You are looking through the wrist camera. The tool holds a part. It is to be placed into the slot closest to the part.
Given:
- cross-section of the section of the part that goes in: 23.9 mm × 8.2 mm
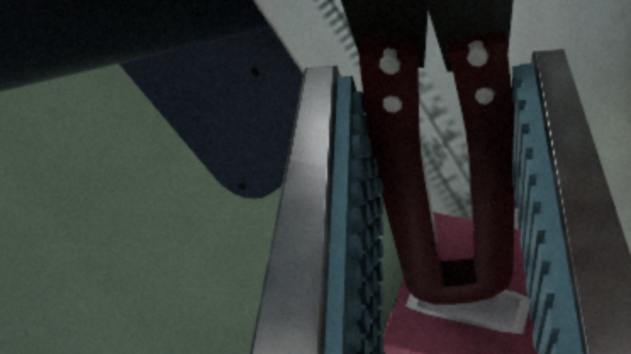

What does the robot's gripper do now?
Tilt the part's back end 8° toward the camera, pivoting on its leading end. Roll it 20° clockwise, as seen from its back end. Shift the part 2 mm right. Then slide it straight in.

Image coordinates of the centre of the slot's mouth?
(468,302)

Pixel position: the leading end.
(461,290)

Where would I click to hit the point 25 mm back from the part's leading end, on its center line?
(453,226)

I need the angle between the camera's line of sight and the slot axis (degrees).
23

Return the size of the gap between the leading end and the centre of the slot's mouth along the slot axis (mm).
7

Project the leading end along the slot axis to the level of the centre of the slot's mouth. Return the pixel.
(462,301)

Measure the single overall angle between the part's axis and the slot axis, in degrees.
8
